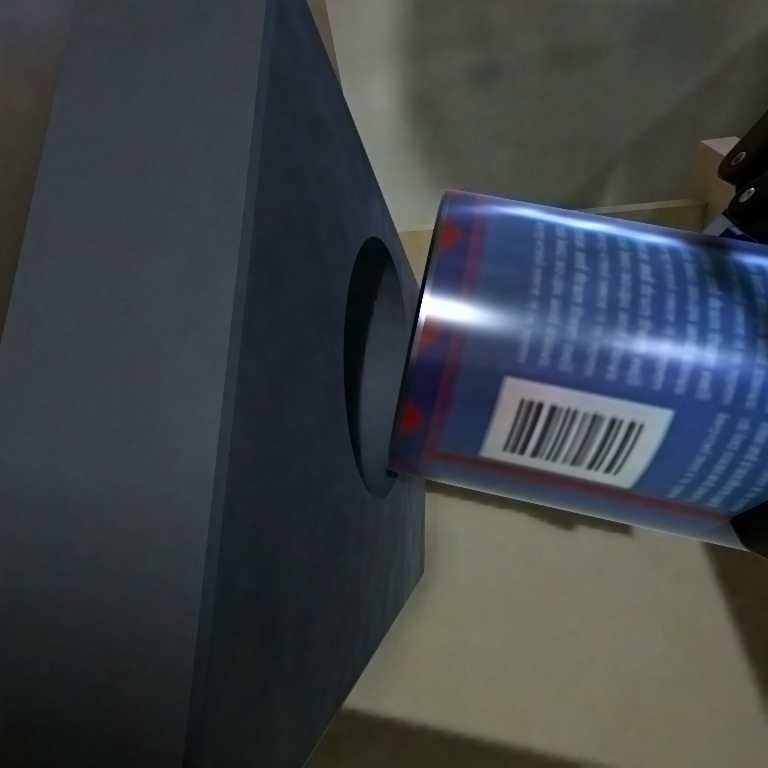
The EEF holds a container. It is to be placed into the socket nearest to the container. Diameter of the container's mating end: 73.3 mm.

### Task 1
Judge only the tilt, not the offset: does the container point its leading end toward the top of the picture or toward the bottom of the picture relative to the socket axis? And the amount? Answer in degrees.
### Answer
Up, 13°

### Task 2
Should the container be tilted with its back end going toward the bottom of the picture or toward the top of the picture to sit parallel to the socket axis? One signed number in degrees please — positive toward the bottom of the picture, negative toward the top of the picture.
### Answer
-13

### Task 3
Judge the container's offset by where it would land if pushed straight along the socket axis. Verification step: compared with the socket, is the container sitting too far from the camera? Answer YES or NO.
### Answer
NO

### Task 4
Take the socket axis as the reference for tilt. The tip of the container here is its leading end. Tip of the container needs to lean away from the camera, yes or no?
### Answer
Yes

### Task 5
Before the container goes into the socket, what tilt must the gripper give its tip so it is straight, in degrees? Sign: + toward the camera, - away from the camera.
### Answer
-9°
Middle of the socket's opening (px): (386, 369)
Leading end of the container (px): (414, 335)
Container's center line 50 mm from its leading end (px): (600, 372)
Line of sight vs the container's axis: 89°
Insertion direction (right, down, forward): [-0.97, 0.01, 0.24]
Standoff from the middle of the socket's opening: 10.6 mm
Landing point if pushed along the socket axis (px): (376, 336)
